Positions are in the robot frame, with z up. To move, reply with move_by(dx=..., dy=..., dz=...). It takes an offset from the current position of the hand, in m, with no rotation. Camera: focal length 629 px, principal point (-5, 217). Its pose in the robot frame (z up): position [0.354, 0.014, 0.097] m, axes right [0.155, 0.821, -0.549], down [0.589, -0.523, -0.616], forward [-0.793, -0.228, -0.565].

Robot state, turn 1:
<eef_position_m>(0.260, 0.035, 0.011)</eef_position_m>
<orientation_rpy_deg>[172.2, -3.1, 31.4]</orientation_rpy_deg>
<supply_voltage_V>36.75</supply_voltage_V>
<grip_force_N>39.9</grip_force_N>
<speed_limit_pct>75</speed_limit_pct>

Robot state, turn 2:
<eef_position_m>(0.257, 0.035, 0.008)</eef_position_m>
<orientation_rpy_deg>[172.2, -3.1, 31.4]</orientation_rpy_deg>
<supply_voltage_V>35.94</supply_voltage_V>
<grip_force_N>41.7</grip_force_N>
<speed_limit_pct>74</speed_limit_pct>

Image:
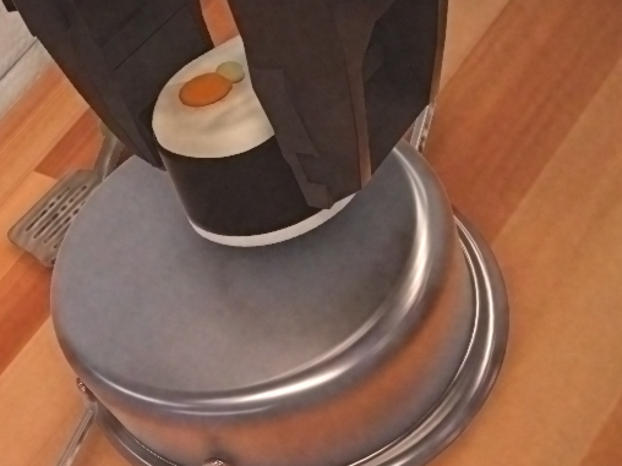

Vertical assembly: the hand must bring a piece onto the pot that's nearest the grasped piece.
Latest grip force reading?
41.7 N

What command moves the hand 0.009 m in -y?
move_by(dx=0.000, dy=-0.009, dz=0.000)

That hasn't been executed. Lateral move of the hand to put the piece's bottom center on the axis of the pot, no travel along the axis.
move_by(dx=-0.005, dy=-0.015, dz=0.000)

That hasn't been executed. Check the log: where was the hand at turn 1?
(0.260, 0.035, 0.011)
